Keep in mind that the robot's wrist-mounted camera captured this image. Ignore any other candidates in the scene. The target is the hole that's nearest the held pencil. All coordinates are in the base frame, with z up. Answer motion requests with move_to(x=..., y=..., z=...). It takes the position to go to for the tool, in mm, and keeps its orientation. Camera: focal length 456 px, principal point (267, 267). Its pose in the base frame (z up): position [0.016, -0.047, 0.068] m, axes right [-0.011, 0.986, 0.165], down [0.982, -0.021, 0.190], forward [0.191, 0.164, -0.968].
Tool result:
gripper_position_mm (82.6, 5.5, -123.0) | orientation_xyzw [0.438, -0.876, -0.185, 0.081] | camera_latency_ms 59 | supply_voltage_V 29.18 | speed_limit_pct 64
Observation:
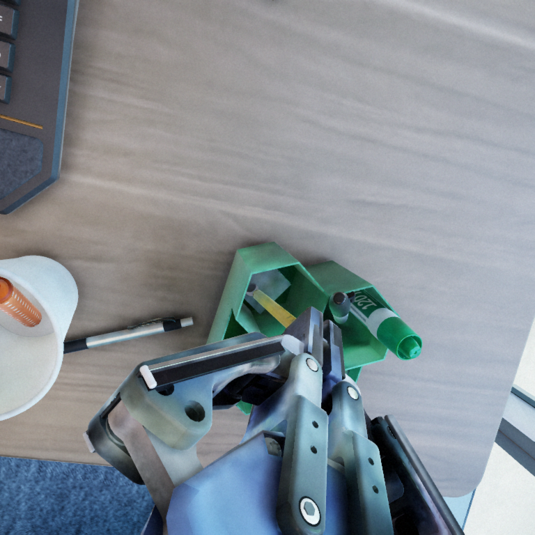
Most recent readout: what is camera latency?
59 ms
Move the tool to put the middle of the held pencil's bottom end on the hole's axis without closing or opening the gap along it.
move_to(x=81.6, y=4.2, z=-123.0)
